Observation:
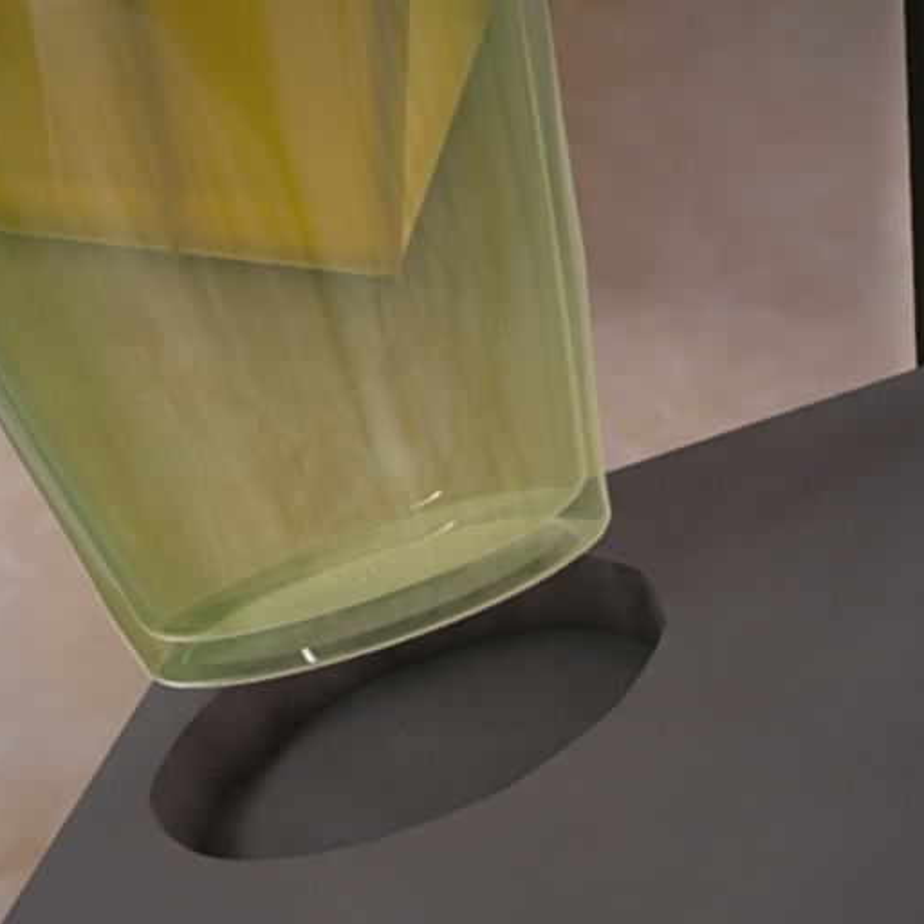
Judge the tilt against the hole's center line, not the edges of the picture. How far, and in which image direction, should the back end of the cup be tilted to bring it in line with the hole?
5° to the left
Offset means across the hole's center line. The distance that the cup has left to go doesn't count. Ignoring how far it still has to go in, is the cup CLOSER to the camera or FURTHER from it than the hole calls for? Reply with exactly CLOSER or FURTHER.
FURTHER
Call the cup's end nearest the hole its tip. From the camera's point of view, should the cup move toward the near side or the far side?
Toward the near side.
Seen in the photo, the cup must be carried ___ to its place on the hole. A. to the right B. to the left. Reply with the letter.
B
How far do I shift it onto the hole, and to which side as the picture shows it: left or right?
2.3 mm to the left
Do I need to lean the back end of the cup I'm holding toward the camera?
Yes.
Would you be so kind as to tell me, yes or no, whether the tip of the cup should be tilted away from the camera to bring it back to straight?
Yes
